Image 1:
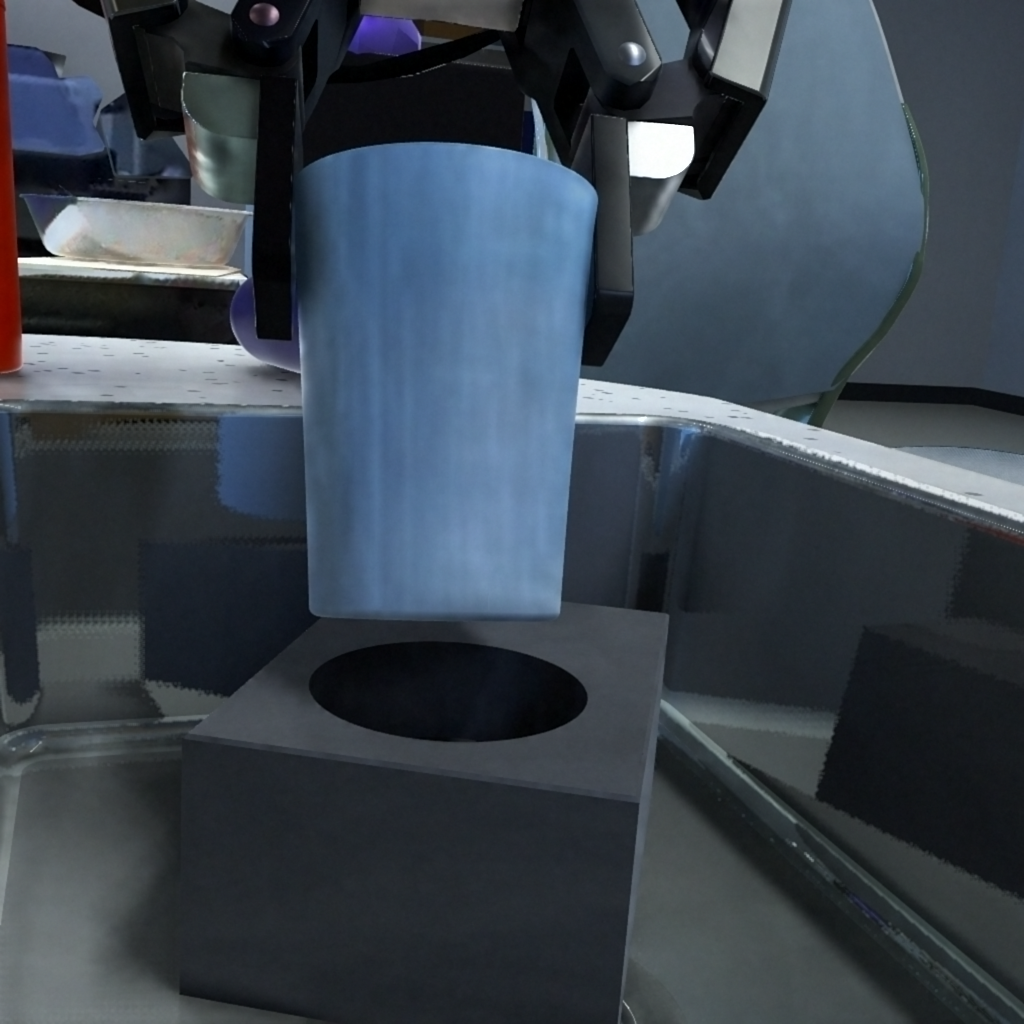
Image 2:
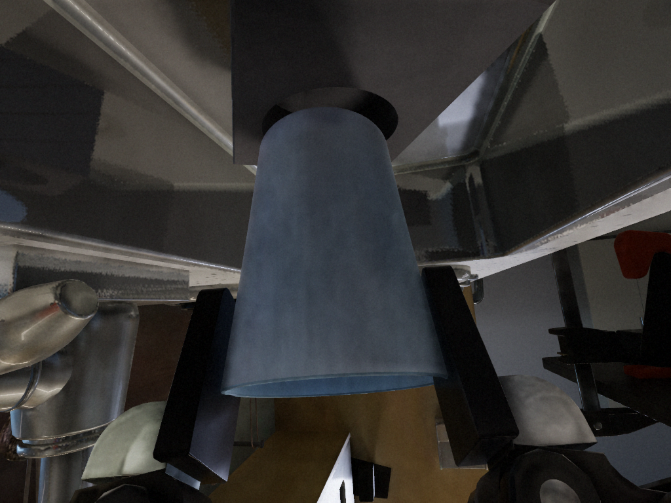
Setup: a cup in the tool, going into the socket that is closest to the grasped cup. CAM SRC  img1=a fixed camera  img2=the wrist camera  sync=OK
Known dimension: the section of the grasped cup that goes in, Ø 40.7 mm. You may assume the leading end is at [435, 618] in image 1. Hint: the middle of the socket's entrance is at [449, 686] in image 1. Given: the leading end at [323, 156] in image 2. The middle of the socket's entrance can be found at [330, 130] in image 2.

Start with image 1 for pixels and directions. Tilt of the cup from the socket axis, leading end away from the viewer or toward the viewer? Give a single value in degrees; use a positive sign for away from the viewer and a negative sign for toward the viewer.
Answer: -16
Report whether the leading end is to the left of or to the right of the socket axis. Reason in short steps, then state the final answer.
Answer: Leading end at [435, 618], socket at [449, 686]
Gap along the axis ≈ 10.1 mm
Pushed straight in, it lands at [431, 679]
Its miss has a component of 18.0 px to the left
Scale that way ≈ 6.4 px/mm
Offset = 18.0 / 6.4 = 2.8 mm
Answer: Left
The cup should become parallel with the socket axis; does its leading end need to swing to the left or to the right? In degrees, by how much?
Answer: 2° left
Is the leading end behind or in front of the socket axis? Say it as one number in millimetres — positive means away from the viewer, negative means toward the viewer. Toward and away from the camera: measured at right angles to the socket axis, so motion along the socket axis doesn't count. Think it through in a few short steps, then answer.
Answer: Image 1: leading end at [435, 618], socket at [449, 686]
Image 2: leading end at [323, 156], socket at [330, 130]
Let g be the gap along the axis, d the offset away from image 1's camera, and s the offset to the right in image 1
s ≈ -2.8 mm
In image 1 it looks 10.3 mm out along the axis: 0.93 g + 0.36 d = 10.3
In image 2 it looks 7.3 mm out along the axis: 0.87 g - 0.49 d + 0.05 s = 7.3
Solving: g = 10.0 mm, d = 2.7 mm
Answer: +2.7
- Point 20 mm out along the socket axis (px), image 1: [456, 561]
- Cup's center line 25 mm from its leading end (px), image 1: [439, 458]
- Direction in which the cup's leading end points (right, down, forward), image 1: [-0.02, 1.00, -0.07]
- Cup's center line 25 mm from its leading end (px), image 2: [327, 226]
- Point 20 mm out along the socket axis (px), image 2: [334, 189]
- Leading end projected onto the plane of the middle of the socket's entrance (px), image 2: [321, 126]
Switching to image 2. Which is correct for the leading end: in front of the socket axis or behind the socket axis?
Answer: In front
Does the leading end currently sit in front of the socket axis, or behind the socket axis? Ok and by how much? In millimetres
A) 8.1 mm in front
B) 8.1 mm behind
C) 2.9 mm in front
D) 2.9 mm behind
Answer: C
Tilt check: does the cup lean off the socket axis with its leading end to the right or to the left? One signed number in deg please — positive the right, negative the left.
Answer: +1
